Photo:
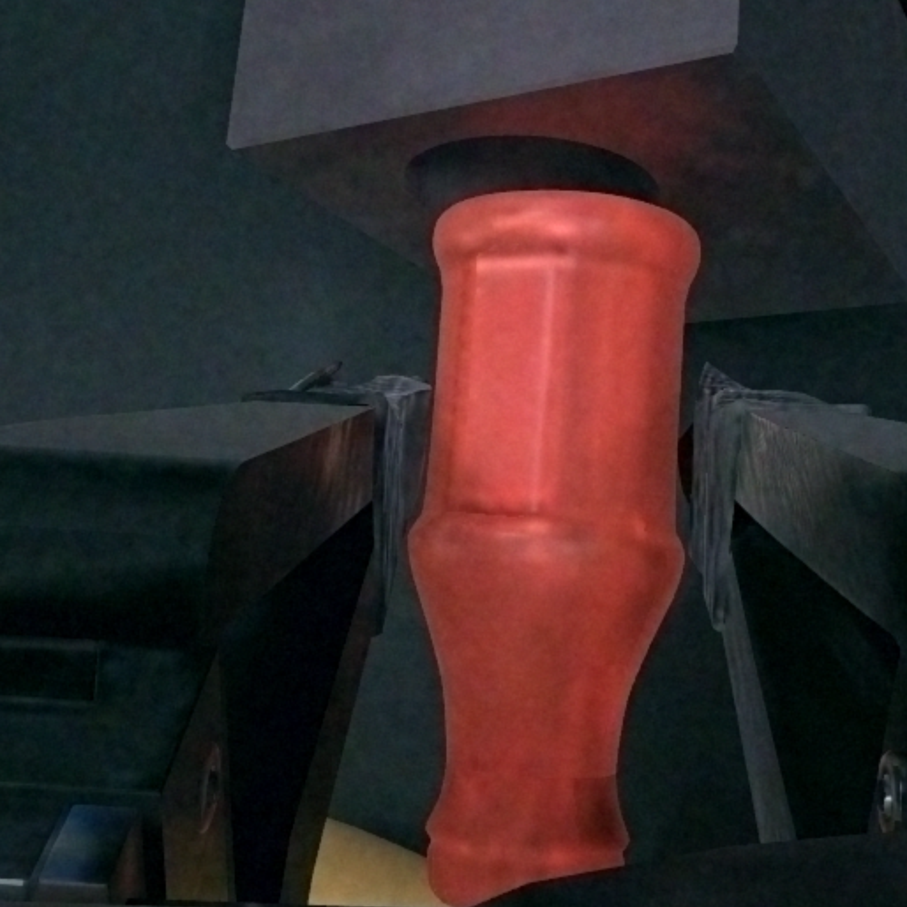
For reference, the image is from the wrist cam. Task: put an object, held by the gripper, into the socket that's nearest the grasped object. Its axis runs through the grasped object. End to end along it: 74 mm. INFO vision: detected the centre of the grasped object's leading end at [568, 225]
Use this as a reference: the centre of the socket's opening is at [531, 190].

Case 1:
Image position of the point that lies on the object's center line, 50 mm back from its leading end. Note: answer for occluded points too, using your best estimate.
[540, 670]

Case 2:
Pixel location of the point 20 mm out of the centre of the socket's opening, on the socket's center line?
[520, 344]

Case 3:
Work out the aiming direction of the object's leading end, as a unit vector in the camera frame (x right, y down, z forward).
[0.06, -0.99, 0.15]

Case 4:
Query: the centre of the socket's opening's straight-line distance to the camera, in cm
16.6 cm

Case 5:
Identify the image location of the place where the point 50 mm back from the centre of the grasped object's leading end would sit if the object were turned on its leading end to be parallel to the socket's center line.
[539, 669]

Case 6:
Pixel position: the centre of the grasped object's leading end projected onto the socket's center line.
[526, 257]

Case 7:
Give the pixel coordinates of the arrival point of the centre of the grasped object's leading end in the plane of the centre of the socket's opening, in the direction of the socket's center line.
[572, 154]

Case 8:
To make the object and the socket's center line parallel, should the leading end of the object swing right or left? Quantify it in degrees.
0°

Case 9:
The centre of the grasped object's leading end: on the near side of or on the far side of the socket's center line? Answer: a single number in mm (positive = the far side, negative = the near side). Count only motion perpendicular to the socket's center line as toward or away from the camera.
-11.0

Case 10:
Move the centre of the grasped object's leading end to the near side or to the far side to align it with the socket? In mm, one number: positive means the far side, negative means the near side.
11.0

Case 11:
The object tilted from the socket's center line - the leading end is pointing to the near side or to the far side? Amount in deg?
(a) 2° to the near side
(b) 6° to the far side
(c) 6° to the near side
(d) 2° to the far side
c

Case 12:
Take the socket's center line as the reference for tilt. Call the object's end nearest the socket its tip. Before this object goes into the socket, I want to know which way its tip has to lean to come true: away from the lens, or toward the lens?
Away from the lens

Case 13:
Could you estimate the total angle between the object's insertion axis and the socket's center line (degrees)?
6°
